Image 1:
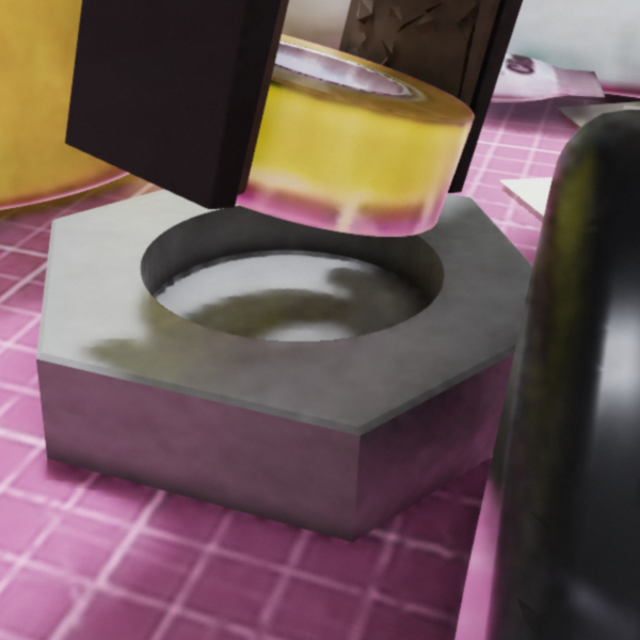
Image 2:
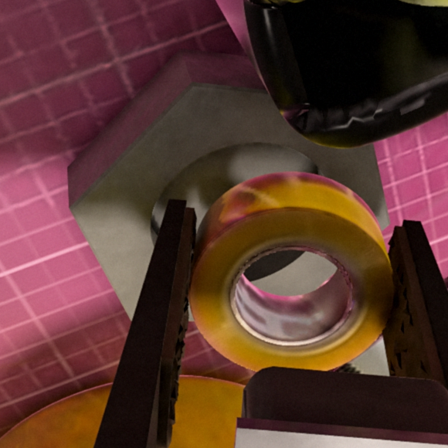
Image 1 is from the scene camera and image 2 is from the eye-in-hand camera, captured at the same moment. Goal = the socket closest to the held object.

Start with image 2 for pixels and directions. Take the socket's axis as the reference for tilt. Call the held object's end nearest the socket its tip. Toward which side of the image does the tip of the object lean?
Right
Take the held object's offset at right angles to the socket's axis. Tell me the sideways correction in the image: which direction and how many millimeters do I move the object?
Left, 8 mm
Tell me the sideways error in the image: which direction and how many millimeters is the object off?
Right, 8 mm
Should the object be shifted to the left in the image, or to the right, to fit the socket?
It should be shifted to the left.
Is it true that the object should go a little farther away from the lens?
Yes
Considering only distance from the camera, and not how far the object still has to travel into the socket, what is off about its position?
It is too close to the camera
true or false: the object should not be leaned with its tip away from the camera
true
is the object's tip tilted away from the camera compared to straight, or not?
yes
